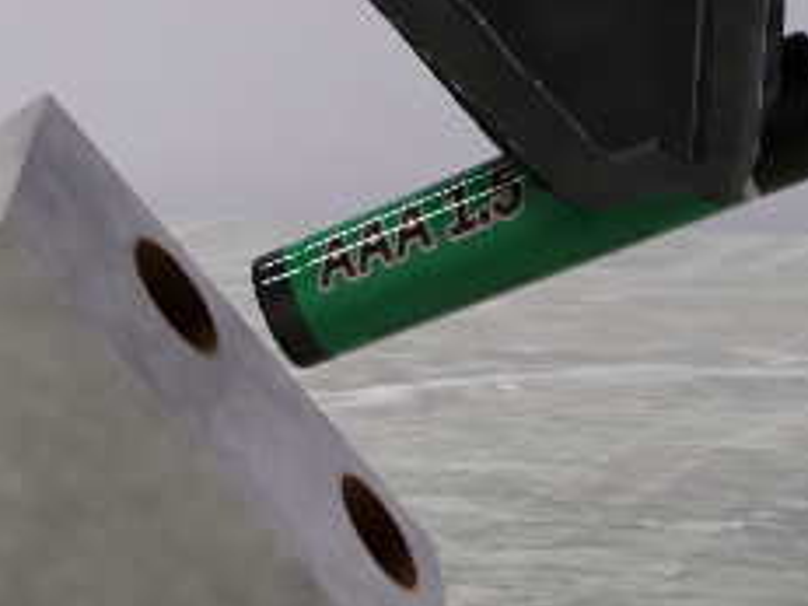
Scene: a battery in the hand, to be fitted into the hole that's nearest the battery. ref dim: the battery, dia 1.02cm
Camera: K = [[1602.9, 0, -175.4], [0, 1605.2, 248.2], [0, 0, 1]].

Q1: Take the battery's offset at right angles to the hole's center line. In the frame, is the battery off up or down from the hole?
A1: down
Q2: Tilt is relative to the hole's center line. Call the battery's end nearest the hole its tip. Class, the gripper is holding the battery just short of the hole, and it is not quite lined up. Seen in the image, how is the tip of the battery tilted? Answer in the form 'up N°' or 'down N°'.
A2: up 10°
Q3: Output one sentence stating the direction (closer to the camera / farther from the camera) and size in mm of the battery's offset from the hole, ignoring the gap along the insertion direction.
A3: The battery is 4.2 mm closer to the camera.
